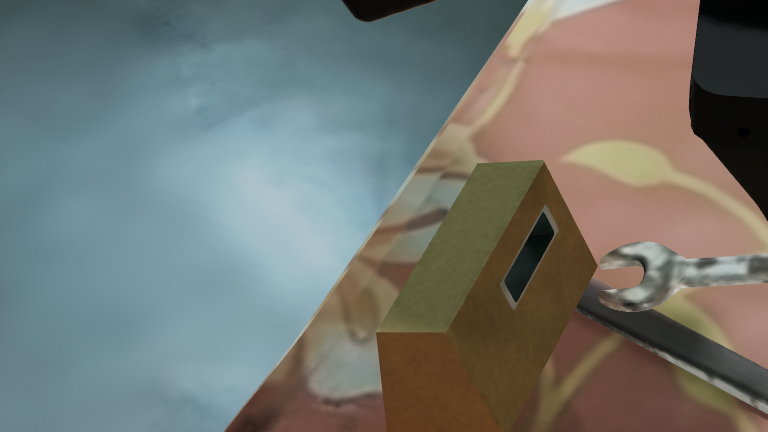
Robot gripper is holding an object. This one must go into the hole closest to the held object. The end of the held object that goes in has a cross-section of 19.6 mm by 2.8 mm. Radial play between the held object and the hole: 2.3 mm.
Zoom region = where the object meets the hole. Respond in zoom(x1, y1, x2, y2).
zoom(418, 82, 768, 432)
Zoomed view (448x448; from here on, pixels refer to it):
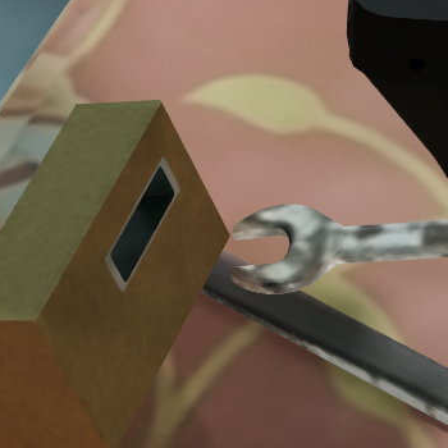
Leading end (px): (230, 252)
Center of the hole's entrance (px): (143, 223)
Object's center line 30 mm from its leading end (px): (393, 242)
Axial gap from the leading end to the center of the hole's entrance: 13.0 mm
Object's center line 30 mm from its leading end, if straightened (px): (376, 249)
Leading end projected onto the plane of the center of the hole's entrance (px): (171, 253)
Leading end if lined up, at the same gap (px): (203, 222)
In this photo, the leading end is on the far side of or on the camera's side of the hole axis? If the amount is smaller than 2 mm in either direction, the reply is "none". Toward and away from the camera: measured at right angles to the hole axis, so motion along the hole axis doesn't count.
Far side
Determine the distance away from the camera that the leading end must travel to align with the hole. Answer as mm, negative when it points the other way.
-9.3
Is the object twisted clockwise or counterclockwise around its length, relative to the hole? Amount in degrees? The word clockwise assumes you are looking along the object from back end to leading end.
Counterclockwise, 7°
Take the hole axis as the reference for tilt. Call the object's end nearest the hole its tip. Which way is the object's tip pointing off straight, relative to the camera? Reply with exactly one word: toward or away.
toward
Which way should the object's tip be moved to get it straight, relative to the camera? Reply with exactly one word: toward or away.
away
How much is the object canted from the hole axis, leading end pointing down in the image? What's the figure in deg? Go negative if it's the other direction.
2
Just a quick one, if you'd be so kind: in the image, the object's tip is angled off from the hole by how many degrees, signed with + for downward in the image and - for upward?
+2°
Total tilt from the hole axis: 17°
